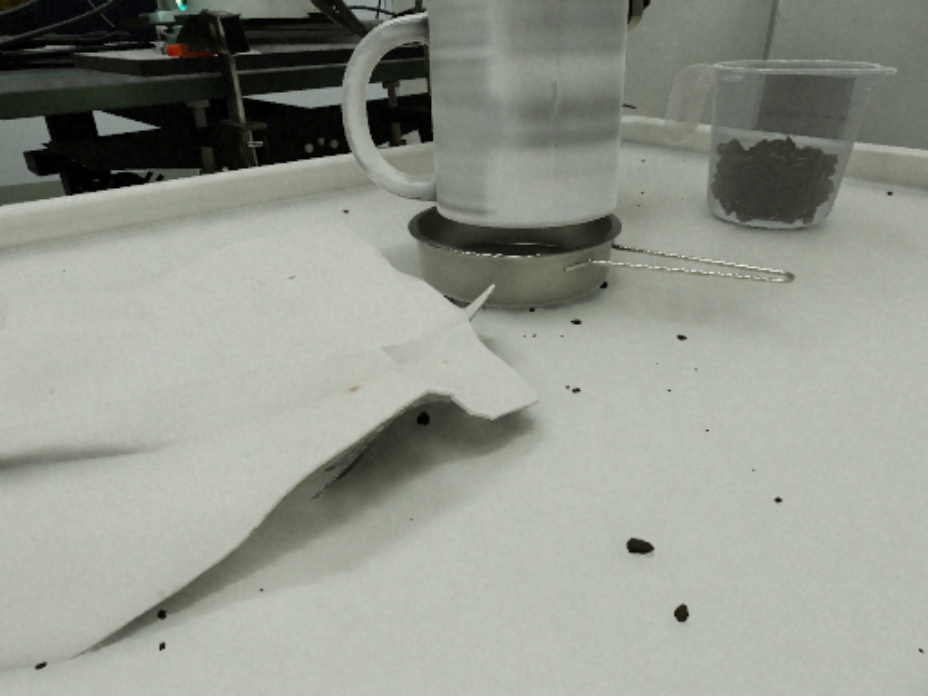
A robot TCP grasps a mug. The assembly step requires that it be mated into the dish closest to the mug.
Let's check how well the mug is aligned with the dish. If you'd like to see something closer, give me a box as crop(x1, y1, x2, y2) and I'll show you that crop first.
crop(250, 0, 640, 390)
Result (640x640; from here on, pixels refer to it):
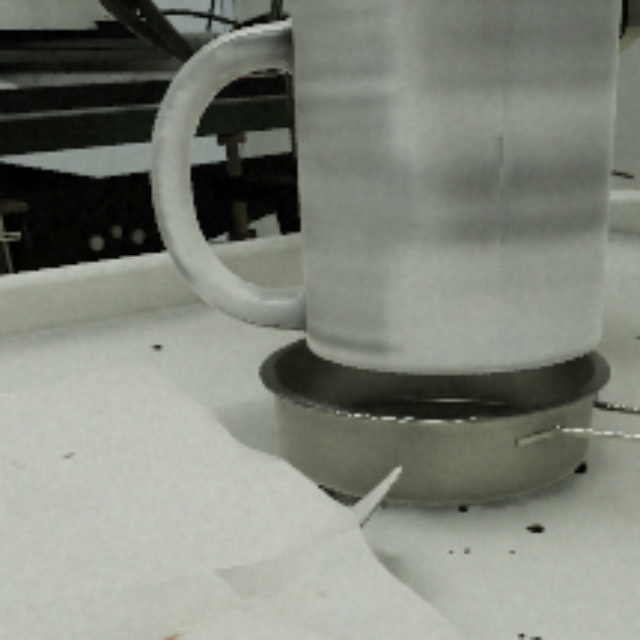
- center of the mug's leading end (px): (452, 341)
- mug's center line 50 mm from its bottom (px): (452, 151)
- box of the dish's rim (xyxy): [273, 323, 595, 413]
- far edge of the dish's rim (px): (434, 323)
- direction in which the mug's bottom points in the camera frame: [0.03, 0.91, 0.40]
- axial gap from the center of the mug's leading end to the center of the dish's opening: 0.6 cm
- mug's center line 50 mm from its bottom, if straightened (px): (456, 151)
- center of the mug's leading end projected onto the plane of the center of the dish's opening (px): (451, 361)

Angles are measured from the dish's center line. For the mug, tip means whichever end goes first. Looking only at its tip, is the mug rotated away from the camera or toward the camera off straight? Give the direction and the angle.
Toward the camera, 3°

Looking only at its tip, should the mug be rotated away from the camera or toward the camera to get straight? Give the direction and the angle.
Away from the camera, 3°

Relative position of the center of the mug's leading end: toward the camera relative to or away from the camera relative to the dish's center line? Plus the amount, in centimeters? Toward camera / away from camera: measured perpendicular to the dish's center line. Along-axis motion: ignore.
Unclear from this view: somewhere between 1.0 cm toward and 0.3 cm away. A closer look or another angle would help.
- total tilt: 3 degrees
